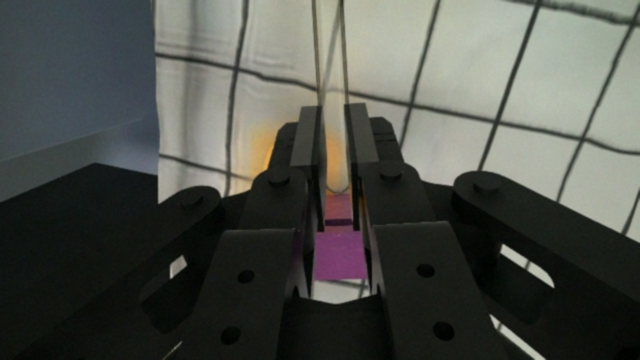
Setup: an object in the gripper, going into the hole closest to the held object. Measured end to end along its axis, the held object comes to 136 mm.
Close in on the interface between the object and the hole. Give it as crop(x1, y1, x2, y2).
crop(260, 80, 440, 260)
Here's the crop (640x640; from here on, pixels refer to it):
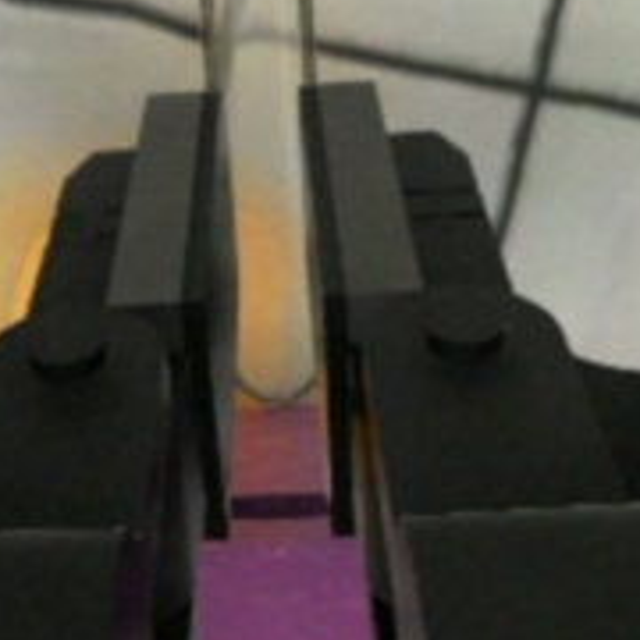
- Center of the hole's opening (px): [283, 506]
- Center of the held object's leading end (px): [278, 402]
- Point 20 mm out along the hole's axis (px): [274, 333]
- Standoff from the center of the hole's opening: 14.2 mm
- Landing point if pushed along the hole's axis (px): [285, 527]
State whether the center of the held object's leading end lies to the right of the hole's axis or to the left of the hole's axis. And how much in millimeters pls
0.1 mm right
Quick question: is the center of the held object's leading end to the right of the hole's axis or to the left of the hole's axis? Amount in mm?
0.1 mm right
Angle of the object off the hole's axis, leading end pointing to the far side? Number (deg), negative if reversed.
5
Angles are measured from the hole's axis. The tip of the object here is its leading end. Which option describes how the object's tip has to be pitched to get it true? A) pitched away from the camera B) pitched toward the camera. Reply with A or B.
B
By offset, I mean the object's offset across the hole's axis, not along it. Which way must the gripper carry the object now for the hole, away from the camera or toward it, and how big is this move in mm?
Away from the camera, 5.2 mm.
